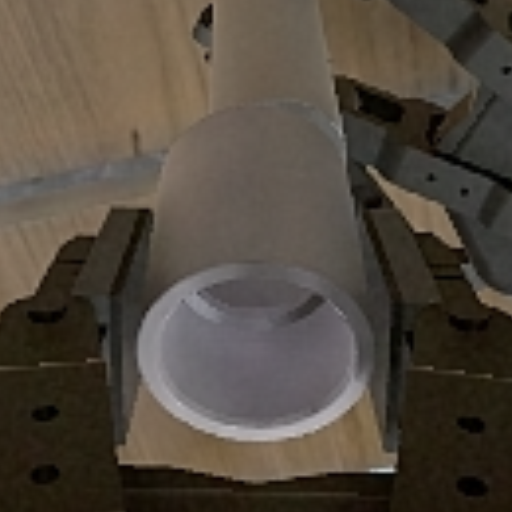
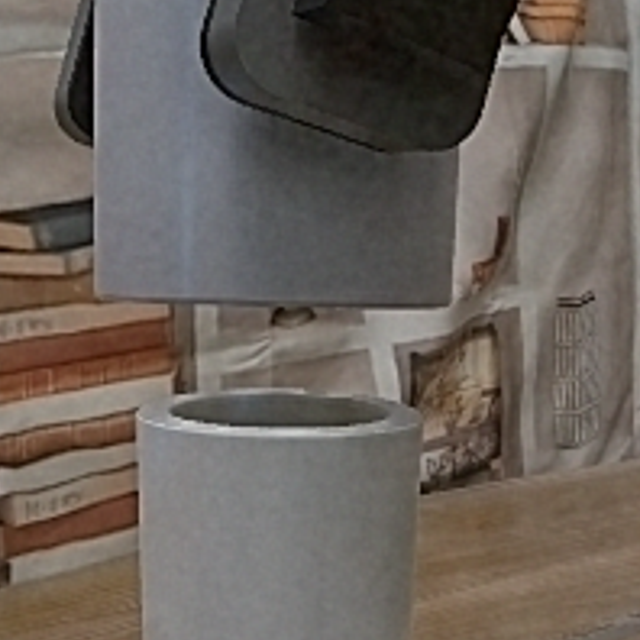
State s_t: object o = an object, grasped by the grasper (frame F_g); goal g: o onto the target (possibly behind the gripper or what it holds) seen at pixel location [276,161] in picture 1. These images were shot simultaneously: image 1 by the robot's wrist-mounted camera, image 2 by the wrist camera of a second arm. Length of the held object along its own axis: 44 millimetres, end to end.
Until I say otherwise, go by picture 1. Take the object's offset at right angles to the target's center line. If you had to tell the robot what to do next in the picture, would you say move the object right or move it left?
I'd say move it right.
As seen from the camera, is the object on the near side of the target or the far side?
near
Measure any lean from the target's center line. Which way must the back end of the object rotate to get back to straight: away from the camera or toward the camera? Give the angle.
Away from the camera, 2°
